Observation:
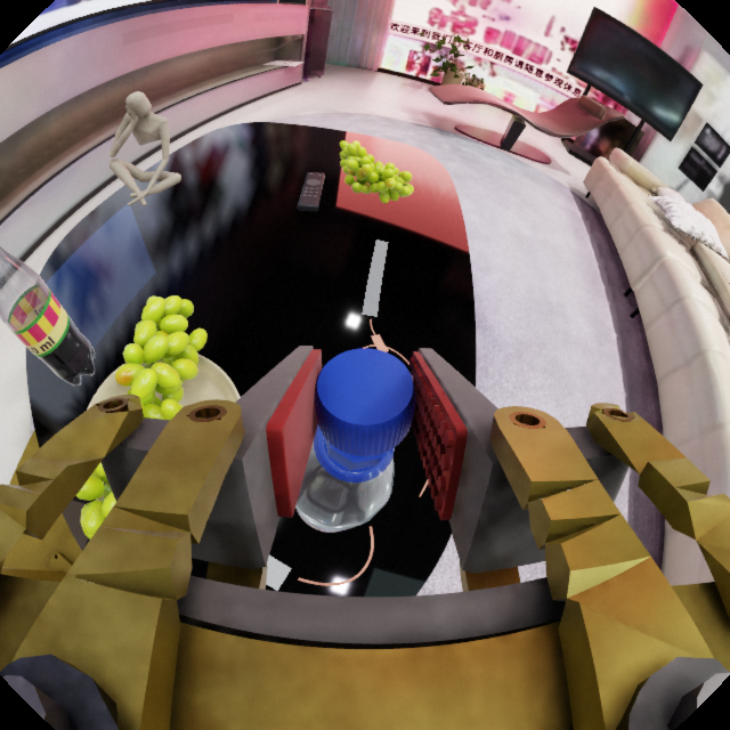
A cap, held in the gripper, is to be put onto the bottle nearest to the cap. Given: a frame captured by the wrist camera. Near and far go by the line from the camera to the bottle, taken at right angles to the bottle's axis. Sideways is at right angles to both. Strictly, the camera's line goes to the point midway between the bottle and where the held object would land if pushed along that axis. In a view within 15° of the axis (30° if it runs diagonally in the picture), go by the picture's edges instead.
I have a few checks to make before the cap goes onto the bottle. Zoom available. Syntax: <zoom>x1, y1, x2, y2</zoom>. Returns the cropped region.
<zoom>280, 360, 460, 540</zoom>
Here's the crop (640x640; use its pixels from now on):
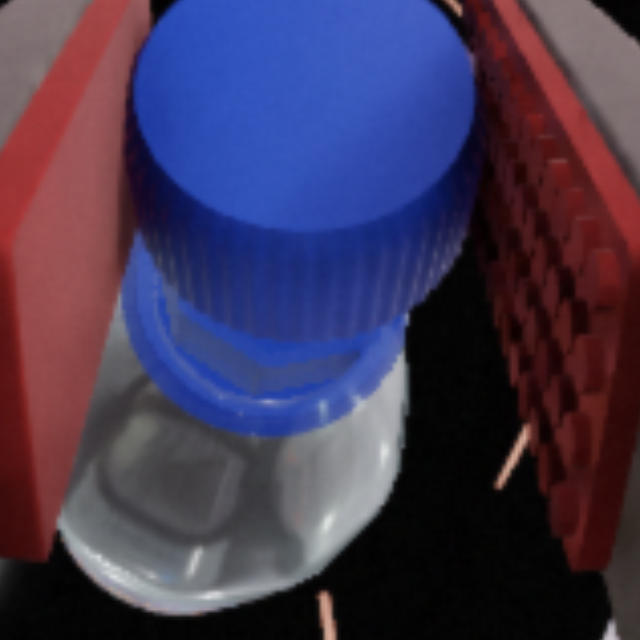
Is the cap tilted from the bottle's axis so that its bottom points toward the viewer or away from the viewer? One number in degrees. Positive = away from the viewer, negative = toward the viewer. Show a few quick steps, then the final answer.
Bottom at (302, 189)
10 mm back along its center line: (304, 125)
If it were straight, that would be at (321, 144)
The difference has a component of 12.1 px away from the viewer
At about 10.89 px/mm, that's 12.1 / 10.89 = 1.1 mm
Its top leans asin(1.1 / 10) = 6° that way, so its bottom points toward the viewer
=> -6
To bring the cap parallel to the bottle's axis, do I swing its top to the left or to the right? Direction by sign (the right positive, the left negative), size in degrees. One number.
11
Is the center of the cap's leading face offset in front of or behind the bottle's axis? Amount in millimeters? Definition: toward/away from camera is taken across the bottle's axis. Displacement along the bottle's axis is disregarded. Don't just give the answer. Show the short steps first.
Bottom at (302, 189), bottle at (288, 244)
Gap along the axis ≈ 10.0 mm
Pushed straight on, it lands at (287, 227)
Its miss has a component of 15.3 px away from the viewer
Scale that way ≈ 9.58 px/mm
Offset = 15.3 / 9.58 = 1.6 mm
=> behind, 1.6 mm
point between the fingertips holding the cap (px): (303, 80)
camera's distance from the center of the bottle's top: 11.4 cm
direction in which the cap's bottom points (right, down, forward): [-0.01, 0.65, 0.76]
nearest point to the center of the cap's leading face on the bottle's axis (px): (304, 208)
